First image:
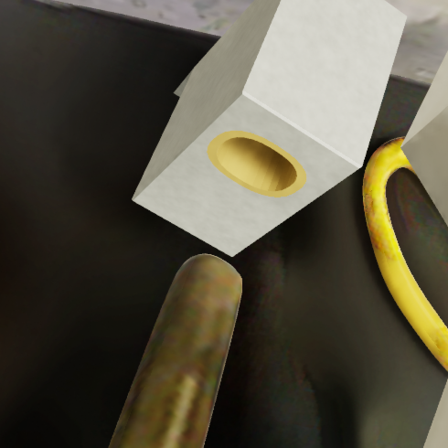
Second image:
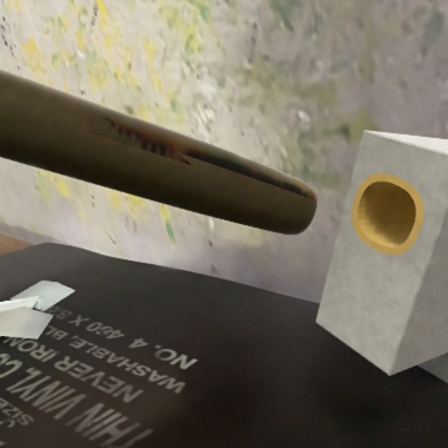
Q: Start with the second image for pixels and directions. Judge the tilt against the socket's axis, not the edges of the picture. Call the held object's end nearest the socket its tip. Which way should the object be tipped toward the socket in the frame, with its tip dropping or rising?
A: rising
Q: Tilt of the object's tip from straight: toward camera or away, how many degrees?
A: Away, 3.5°
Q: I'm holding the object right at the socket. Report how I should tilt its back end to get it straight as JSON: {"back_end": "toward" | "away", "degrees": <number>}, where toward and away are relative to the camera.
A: {"back_end": "away", "degrees": 3.5}
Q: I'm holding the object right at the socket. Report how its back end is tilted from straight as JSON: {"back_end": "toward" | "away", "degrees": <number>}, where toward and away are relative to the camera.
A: {"back_end": "toward", "degrees": 3.5}
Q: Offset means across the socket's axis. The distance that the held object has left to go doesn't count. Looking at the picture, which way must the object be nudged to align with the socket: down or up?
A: Down
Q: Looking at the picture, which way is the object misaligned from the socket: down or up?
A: Up
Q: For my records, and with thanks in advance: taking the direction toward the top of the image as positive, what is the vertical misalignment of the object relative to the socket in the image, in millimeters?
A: +1.9 mm
